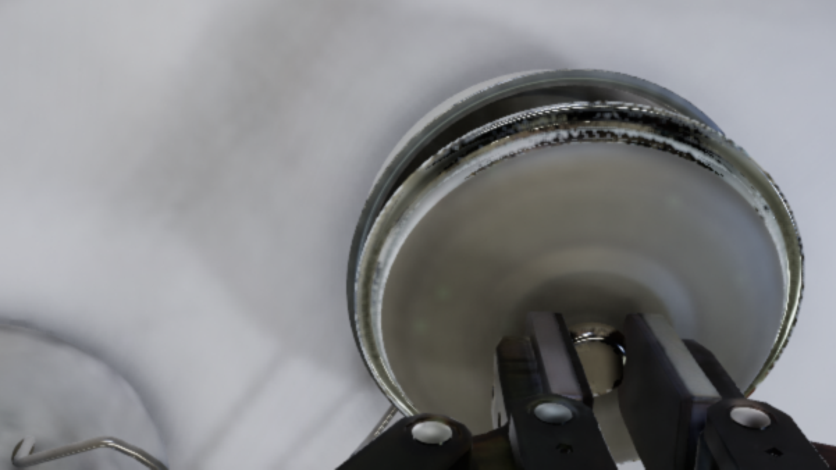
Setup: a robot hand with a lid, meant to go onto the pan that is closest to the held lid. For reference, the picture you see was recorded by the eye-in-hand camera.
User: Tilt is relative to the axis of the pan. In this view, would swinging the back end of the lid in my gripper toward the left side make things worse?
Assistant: Yes

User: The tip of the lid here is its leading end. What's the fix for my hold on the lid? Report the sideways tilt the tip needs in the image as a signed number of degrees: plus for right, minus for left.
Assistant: -7°

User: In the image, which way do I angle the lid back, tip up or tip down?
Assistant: Tip down
